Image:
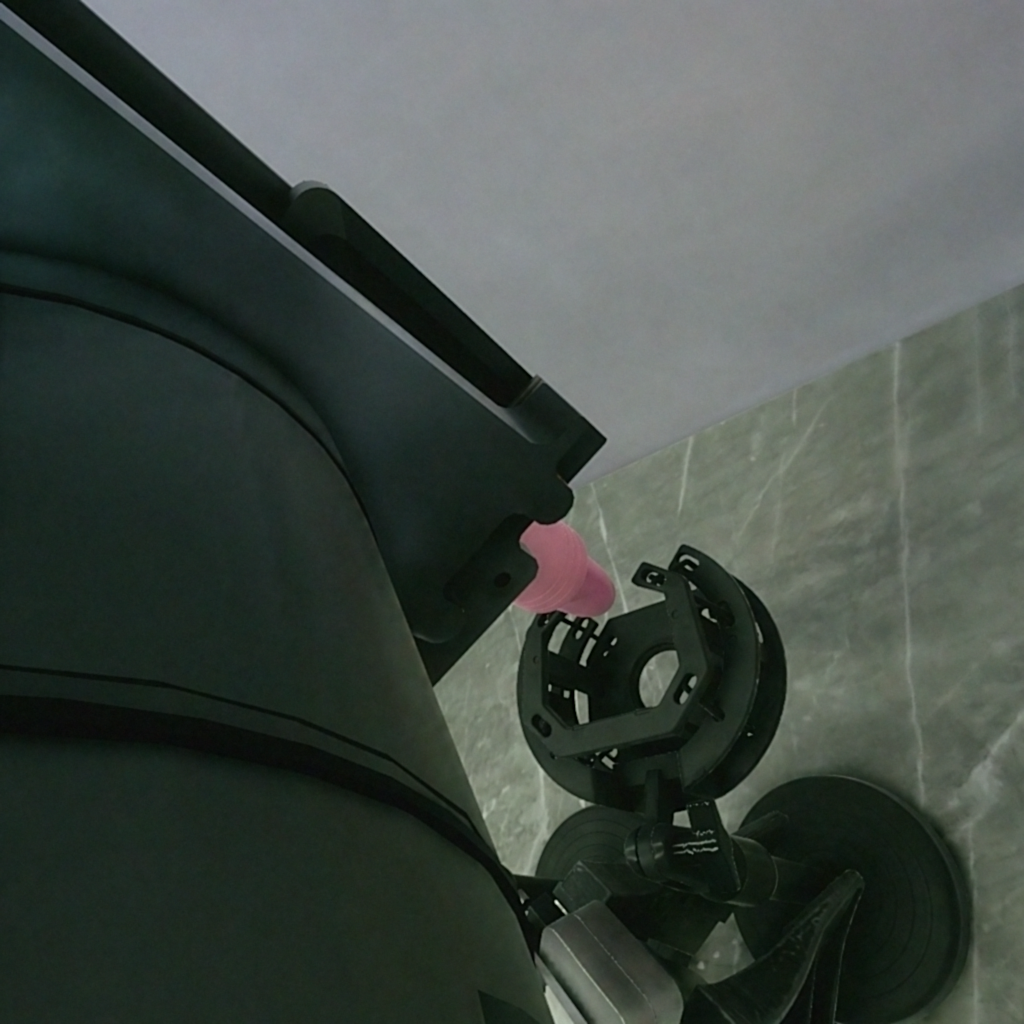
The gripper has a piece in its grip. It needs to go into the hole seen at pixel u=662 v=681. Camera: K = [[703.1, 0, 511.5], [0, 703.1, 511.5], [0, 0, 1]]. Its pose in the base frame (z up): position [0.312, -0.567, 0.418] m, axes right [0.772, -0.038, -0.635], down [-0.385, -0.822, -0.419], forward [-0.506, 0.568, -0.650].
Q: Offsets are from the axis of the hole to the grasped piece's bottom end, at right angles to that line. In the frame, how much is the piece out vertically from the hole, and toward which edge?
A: 16.2 mm, toward the top edge
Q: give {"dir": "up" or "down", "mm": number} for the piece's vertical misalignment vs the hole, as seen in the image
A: {"dir": "up", "mm": 16.2}
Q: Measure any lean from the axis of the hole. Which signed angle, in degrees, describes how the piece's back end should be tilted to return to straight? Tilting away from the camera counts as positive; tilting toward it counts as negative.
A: +7.2°
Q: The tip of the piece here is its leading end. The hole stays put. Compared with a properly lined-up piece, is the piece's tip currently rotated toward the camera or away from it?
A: The tip is rotated 7.2° away from the camera.
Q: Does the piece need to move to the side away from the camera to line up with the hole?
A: No
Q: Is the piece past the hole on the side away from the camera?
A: Yes
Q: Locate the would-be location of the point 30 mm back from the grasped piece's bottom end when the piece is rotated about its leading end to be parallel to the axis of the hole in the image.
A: (550, 567)
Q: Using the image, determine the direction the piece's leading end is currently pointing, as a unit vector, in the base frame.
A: [-0.08, 0.10, -0.99]
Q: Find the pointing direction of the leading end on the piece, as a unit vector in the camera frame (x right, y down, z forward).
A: [0.57, 0.36, 0.74]
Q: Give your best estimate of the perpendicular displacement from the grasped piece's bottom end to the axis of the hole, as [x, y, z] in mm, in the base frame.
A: [-3.0, -19.3, 0.0]
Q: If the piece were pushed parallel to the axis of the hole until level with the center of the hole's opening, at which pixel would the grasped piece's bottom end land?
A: (661, 636)
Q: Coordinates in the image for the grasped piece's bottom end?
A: (597, 596)
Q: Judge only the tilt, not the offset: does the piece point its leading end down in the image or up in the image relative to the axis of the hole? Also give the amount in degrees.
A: up, 1.2°
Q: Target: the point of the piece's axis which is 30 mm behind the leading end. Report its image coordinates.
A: (556, 573)
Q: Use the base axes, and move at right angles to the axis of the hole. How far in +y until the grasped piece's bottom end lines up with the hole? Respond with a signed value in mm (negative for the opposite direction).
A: -19.3
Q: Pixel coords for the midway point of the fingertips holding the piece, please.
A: (270, 392)
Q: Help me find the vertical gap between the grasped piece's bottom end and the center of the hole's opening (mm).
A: 49.1 mm
